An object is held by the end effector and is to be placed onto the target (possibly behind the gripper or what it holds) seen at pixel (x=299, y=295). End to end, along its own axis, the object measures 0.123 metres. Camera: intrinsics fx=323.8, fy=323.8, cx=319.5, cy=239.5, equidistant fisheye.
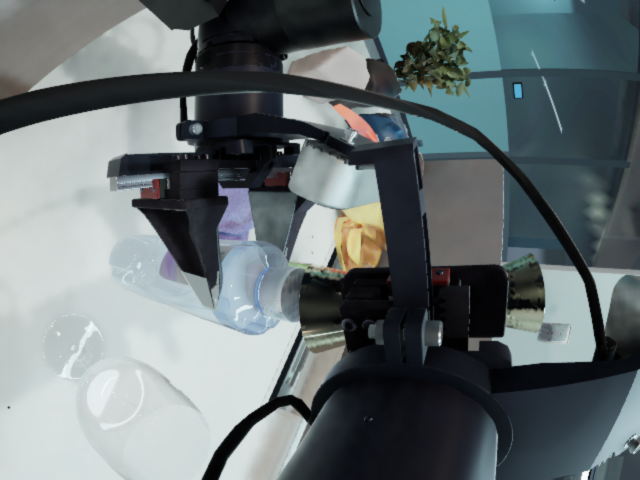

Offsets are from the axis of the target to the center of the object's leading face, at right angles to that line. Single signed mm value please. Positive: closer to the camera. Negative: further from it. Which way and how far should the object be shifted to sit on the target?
3.1
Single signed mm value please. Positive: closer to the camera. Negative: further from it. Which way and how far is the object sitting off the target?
-3.1
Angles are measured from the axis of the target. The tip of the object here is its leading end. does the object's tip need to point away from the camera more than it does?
yes
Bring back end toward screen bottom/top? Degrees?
Toward screen bottom, 11°
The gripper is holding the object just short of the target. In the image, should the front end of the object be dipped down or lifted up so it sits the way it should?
up
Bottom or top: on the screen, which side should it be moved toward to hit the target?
top
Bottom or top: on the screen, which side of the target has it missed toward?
bottom
